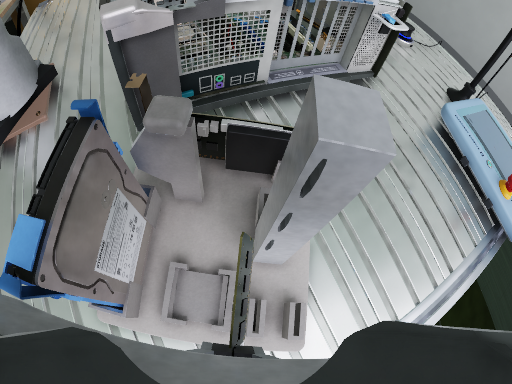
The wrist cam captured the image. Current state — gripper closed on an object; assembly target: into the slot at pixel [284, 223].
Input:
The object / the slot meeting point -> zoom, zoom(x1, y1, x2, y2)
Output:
zoom(150, 140, 370, 360)
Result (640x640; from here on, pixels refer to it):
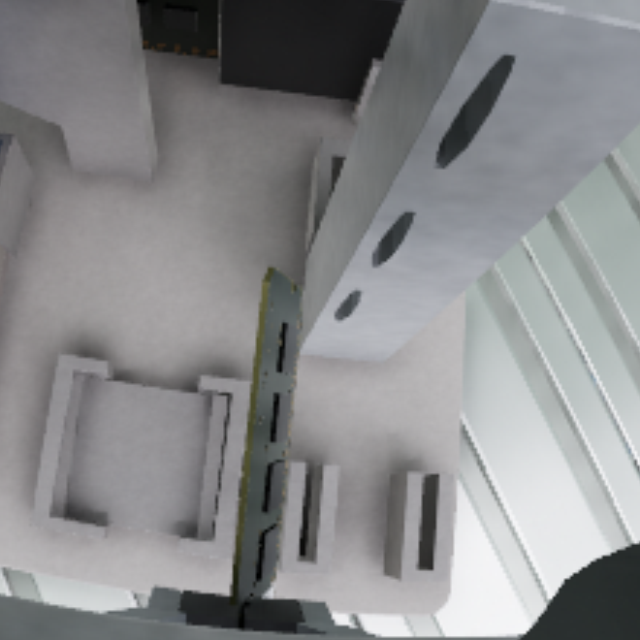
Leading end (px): (286, 278)
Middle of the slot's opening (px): (391, 241)
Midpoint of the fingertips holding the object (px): (235, 632)
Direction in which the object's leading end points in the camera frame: [0.10, -0.95, 0.30]
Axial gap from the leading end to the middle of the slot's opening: 11.3 mm
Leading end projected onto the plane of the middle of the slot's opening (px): (292, 222)
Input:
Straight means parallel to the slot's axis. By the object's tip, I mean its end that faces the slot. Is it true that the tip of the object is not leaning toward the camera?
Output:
No
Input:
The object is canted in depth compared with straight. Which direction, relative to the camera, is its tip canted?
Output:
Toward the camera
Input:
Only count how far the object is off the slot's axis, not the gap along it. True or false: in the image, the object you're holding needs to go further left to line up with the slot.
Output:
False
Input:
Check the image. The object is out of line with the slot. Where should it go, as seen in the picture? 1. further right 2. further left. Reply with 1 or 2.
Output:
1
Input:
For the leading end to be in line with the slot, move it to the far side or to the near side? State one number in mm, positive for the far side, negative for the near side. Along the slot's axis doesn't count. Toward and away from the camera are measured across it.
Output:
6.6
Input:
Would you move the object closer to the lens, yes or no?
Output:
No
